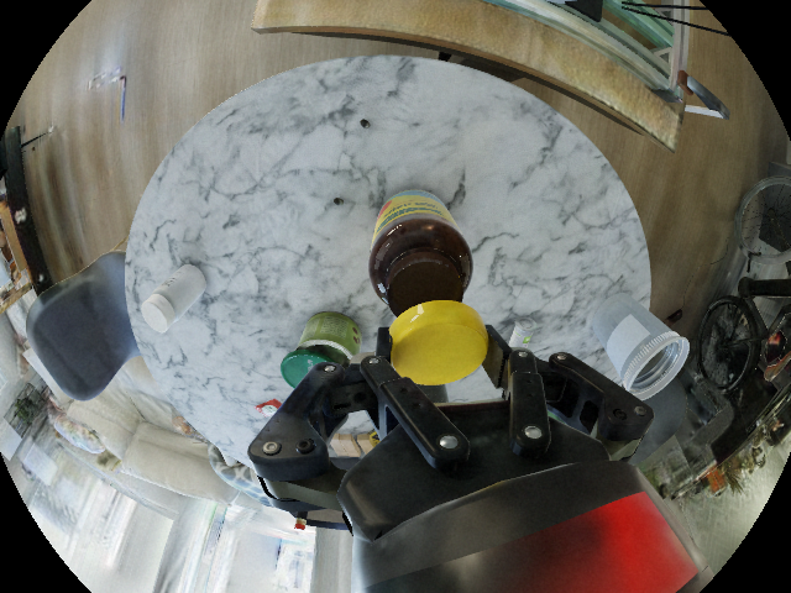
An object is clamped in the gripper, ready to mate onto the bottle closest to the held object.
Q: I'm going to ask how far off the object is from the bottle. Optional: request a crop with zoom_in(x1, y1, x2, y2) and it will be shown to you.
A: zoom_in(330, 180, 550, 400)
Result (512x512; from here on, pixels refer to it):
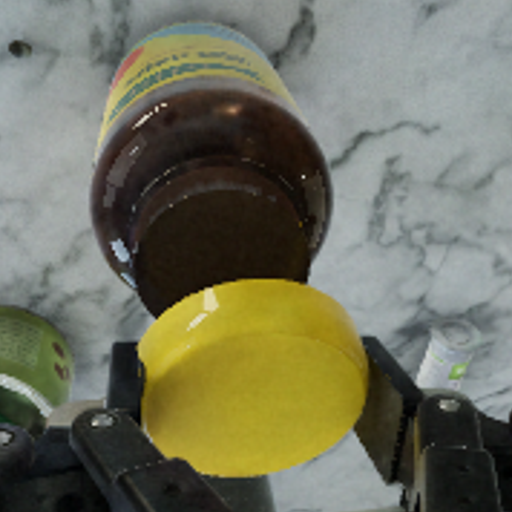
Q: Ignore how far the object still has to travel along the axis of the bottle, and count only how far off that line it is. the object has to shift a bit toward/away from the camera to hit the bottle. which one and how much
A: toward, 9 mm
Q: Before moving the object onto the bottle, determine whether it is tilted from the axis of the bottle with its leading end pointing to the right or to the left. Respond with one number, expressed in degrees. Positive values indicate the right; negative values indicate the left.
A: -1
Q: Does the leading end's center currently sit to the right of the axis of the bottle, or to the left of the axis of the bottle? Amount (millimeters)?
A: Right, 2 mm
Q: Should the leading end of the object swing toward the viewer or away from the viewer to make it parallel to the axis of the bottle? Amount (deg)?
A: Away, 7 deg
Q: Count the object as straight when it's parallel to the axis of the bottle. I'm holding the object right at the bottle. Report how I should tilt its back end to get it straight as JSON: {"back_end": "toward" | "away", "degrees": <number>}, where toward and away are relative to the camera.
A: {"back_end": "toward", "degrees": 7}
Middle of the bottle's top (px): [222, 271]
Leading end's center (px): [247, 367]
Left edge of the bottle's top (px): [134, 286]
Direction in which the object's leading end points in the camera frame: [-0.03, -0.62, 0.78]
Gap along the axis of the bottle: 30 mm
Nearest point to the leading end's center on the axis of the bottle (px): [233, 338]
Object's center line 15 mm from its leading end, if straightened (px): [254, 409]
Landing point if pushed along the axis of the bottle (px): [235, 298]
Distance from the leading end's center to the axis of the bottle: 10 mm
